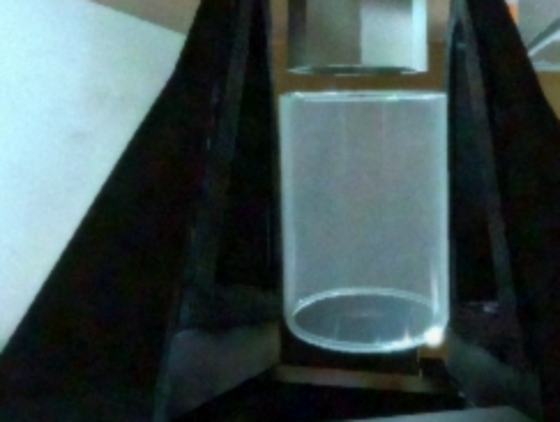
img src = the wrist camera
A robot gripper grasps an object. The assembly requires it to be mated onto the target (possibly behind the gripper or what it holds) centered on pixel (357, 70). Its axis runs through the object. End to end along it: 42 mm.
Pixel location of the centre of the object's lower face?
(362, 93)

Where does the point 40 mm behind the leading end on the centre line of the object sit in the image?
(366, 310)

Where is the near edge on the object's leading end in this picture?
(362, 95)

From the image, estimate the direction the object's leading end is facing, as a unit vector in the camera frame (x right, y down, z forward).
[-0.02, -1.00, 0.03]

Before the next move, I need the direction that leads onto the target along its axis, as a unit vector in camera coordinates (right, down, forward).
[0.00, -1.00, 0.10]

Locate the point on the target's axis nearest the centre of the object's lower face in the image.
(357, 92)

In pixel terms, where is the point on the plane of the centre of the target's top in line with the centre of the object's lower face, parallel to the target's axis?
(362, 71)

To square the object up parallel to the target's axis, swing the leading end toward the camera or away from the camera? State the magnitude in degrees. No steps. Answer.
Away, 4.0°

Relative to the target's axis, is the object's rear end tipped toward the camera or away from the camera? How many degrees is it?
Away, 4.0°

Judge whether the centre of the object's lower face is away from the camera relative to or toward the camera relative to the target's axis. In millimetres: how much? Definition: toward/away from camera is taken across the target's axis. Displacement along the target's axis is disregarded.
Can't tell exactly from this view: somewhere between 2 mm toward and 21 mm away. A closer look or another angle would help.
